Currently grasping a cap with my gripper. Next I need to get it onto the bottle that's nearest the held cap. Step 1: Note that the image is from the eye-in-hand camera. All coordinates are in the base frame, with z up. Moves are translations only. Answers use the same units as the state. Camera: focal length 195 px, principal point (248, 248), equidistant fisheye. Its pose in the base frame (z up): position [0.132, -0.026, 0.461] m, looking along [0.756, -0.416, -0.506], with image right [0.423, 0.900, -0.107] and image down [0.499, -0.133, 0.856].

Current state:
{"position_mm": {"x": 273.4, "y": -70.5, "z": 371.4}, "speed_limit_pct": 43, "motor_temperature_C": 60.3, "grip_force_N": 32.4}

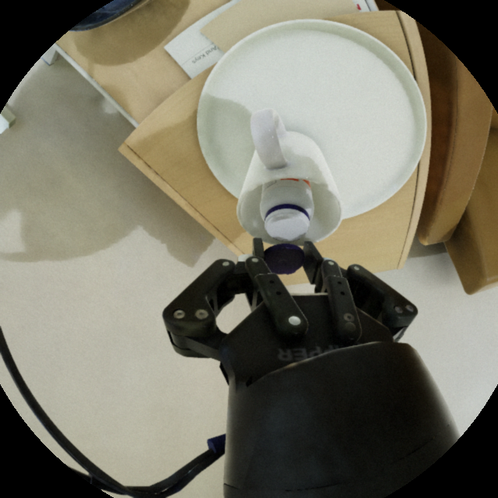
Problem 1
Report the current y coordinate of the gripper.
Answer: -70.5 mm
